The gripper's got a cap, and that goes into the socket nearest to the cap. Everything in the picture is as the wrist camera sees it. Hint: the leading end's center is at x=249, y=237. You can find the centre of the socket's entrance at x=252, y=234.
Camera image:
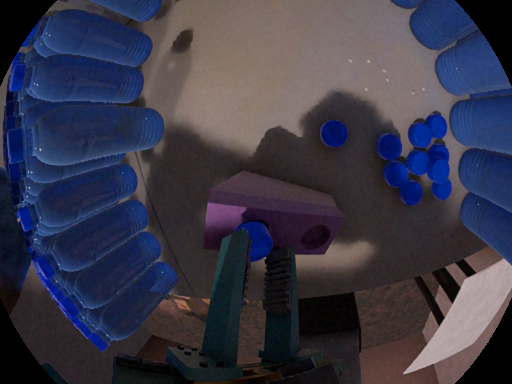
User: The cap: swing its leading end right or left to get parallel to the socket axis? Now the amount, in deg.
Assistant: 8 degrees right
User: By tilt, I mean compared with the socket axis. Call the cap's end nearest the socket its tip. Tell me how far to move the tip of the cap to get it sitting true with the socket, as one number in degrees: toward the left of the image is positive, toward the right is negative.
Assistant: -8°
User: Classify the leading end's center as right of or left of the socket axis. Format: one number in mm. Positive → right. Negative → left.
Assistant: -3
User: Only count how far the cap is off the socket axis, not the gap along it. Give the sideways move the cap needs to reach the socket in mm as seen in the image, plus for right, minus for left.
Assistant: +3 mm
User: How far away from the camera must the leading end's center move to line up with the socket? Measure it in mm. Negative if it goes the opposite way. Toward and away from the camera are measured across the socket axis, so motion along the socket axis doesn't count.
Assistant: 3
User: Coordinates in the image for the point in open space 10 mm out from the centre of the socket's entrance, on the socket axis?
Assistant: x=254, y=243
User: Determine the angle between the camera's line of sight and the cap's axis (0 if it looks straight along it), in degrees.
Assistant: 43
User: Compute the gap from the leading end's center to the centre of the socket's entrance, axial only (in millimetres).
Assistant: 6
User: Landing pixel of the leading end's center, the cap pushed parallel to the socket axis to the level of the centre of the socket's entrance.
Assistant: x=248, y=231
